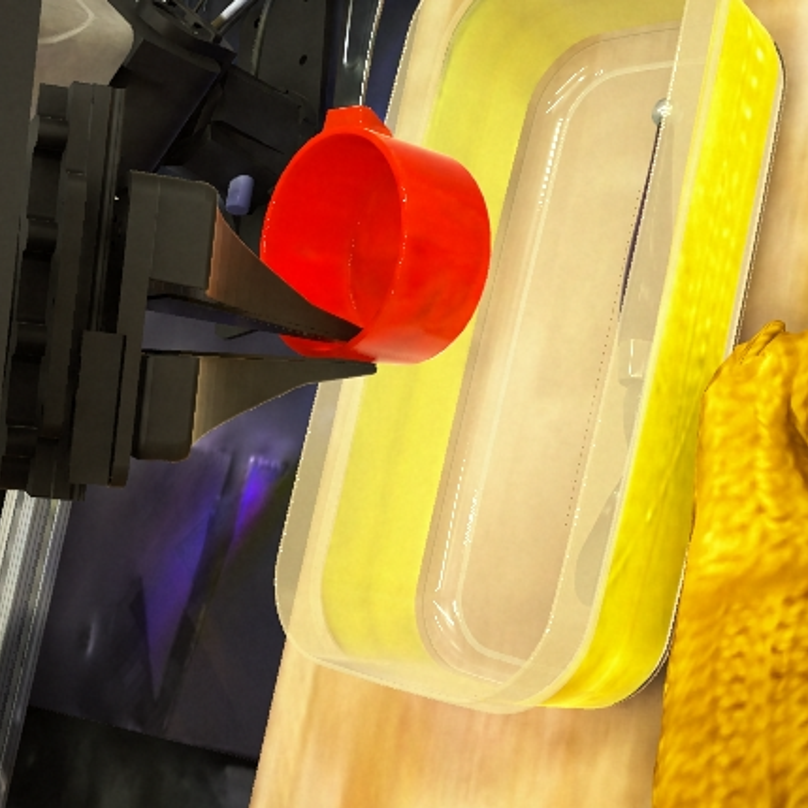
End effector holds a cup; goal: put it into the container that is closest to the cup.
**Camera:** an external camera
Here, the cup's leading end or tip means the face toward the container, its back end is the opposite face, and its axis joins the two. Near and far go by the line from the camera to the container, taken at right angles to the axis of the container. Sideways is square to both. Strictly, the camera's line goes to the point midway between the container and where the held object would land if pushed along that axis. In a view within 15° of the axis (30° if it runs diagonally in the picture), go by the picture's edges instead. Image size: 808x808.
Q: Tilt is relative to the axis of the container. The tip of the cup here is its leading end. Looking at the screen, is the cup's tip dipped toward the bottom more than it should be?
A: No
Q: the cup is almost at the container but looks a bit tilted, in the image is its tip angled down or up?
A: its tip is angled up.
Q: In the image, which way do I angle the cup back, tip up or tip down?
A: Tip down
